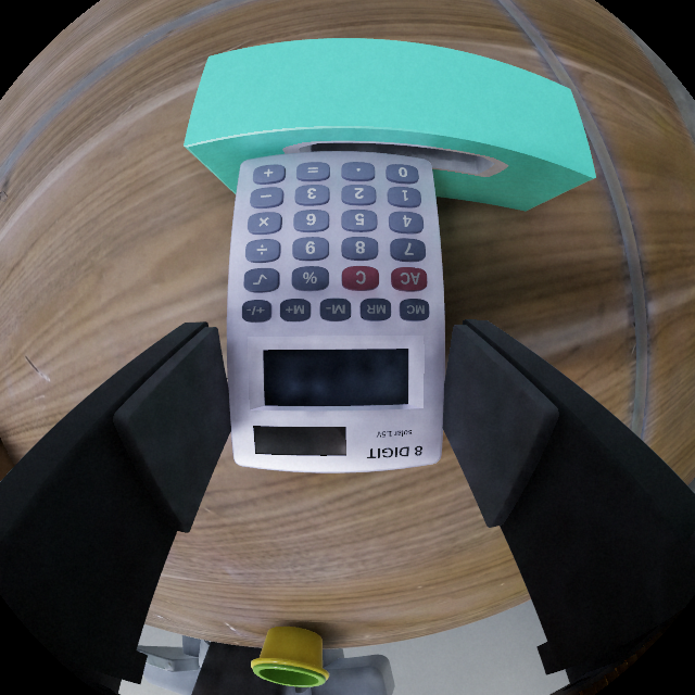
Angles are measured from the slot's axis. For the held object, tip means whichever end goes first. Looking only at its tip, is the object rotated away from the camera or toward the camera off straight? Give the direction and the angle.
Away from the camera, 8°
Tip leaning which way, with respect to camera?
Away from the camera.
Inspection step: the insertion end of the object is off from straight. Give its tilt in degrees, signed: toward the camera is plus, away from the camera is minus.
-8°
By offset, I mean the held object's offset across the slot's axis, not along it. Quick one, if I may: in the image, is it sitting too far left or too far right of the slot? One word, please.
left
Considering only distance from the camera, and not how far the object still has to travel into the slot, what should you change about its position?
Move it farther from the camera
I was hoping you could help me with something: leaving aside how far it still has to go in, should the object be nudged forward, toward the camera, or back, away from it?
back
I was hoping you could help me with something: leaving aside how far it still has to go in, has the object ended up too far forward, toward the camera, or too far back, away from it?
forward
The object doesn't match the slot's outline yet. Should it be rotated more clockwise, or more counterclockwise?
It should be rotated more counterclockwise.
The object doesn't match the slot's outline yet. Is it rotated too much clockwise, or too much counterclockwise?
It's rotated too much clockwise.
